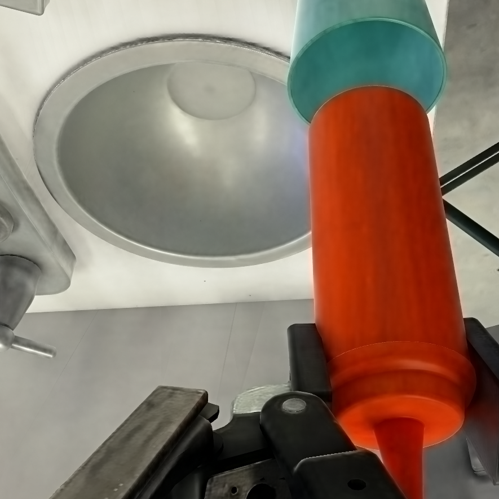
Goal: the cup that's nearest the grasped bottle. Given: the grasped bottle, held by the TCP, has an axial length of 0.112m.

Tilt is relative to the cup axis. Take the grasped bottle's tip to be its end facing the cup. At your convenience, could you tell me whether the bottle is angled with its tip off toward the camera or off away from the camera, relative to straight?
Away

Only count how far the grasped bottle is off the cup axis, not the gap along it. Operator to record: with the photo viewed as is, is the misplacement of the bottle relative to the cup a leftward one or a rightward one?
Leftward
